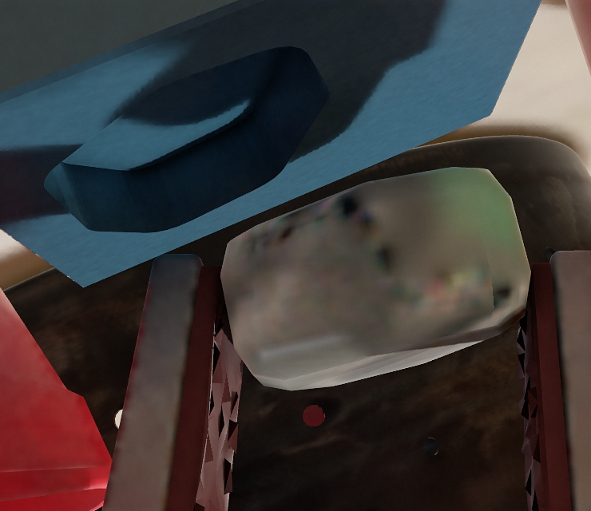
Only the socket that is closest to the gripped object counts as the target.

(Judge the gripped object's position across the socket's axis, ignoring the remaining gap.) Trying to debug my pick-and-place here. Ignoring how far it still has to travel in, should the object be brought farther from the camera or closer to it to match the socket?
Farther
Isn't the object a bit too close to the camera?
Yes
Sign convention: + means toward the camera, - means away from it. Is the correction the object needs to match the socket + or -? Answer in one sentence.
The correction is -.
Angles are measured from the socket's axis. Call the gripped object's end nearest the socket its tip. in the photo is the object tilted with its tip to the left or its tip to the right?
right
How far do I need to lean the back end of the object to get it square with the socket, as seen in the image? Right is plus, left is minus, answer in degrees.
12°
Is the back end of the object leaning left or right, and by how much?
Left, 12°
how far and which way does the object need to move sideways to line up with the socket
14.2 mm left
